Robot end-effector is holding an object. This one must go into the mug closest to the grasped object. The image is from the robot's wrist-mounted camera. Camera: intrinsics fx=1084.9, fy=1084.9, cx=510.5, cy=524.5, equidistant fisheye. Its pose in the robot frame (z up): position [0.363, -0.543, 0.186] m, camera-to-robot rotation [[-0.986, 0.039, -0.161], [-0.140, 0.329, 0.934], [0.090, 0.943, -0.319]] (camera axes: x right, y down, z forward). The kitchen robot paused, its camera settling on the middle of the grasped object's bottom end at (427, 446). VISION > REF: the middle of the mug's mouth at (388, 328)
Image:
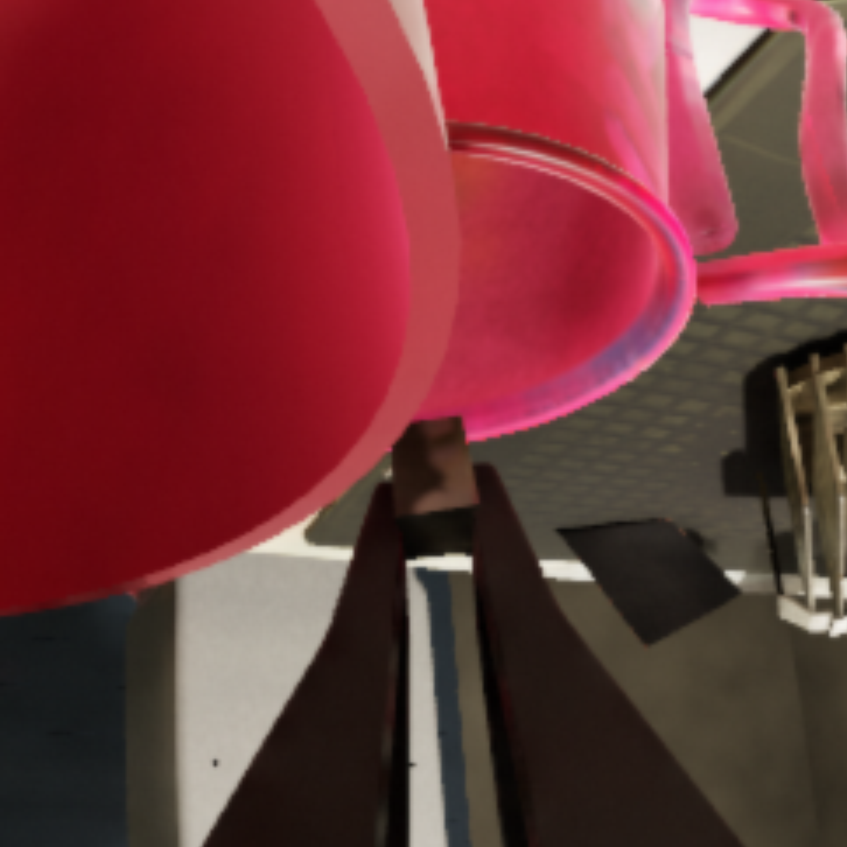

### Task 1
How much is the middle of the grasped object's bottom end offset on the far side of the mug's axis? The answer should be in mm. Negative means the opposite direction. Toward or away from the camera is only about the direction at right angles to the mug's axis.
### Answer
-5.4

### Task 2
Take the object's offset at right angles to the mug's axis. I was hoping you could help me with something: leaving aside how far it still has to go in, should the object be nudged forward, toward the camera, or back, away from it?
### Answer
back

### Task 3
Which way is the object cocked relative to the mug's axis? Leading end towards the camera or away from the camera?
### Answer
away

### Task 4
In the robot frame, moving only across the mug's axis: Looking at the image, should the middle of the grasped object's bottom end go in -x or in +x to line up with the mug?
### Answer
+x

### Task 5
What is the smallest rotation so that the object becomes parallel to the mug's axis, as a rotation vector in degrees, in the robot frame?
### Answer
[-4, 0, 0]

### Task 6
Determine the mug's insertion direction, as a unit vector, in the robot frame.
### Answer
[0.00, 0.00, -1.00]

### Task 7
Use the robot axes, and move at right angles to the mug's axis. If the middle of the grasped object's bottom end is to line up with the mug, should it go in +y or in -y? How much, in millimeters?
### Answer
5.8 mm +y

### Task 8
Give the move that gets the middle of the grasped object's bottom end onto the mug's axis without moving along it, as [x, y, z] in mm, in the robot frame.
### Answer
[4.2, 5.8, 0.0]
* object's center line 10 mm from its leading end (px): (431, 512)
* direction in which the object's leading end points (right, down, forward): [-0.09, -0.92, 0.39]
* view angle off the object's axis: 62°
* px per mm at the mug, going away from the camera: 3.2
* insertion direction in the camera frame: [-0.09, -0.94, 0.32]
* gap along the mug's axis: 22.4 mm
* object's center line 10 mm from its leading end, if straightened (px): (431, 514)
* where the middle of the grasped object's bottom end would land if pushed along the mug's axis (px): (418, 308)
